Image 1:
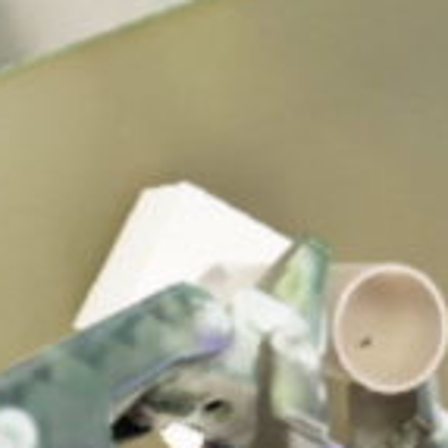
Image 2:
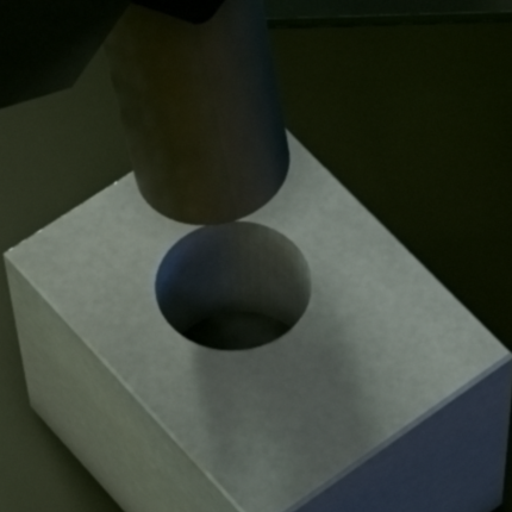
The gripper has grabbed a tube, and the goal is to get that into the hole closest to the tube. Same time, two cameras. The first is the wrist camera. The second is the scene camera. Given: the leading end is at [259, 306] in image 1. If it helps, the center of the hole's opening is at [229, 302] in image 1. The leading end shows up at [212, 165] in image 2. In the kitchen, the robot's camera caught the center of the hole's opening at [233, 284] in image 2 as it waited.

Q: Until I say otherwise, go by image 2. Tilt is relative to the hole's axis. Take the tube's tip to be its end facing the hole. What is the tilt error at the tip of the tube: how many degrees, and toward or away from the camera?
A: 4.0° toward the camera
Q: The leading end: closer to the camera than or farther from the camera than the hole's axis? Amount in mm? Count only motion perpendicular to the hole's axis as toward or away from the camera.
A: 2 mm farther
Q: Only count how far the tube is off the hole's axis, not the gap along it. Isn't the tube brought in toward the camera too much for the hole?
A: No
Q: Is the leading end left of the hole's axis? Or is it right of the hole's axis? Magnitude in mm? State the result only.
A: 2 mm left
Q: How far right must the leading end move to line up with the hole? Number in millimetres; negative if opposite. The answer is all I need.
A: 2
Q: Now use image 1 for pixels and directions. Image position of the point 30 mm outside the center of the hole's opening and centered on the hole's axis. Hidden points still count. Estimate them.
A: [267, 308]
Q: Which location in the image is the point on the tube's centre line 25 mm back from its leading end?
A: [287, 311]
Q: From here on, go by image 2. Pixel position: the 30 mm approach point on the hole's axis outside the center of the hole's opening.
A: [226, 176]
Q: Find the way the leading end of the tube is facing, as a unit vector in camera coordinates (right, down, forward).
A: [0.09, 0.58, 0.81]
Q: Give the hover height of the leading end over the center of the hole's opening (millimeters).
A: 30
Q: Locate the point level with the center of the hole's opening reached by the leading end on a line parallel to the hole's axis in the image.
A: [220, 275]
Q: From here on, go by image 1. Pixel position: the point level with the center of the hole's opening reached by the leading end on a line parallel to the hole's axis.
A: [220, 300]
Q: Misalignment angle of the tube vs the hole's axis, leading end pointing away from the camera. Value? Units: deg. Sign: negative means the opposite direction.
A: 6.6
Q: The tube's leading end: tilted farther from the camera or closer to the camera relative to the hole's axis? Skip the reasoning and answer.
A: farther
